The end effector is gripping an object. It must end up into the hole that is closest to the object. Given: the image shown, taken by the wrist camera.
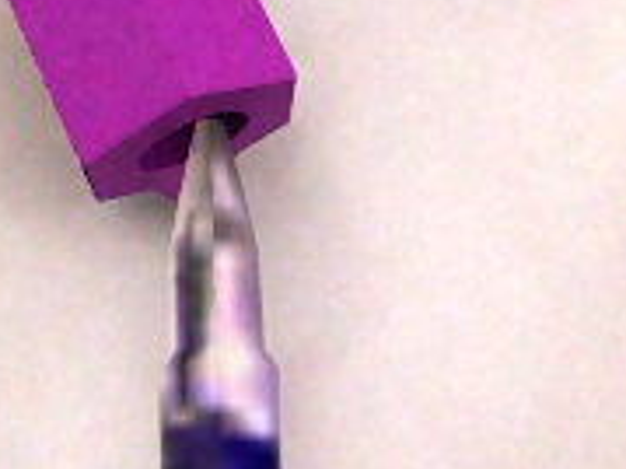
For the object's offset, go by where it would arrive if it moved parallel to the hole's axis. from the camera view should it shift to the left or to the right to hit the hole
to the left

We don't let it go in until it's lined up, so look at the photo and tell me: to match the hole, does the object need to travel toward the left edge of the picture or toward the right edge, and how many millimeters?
Toward the left edge, 2 mm

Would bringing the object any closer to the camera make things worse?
Yes

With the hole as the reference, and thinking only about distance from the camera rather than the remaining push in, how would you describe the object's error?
Closer to the camera than the target

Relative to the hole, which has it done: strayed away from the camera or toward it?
toward

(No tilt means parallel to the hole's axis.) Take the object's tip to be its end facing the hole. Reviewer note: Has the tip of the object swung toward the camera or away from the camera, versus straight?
The tip has swung 3.3° away from the camera.

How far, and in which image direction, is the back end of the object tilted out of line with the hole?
21.4° to the left
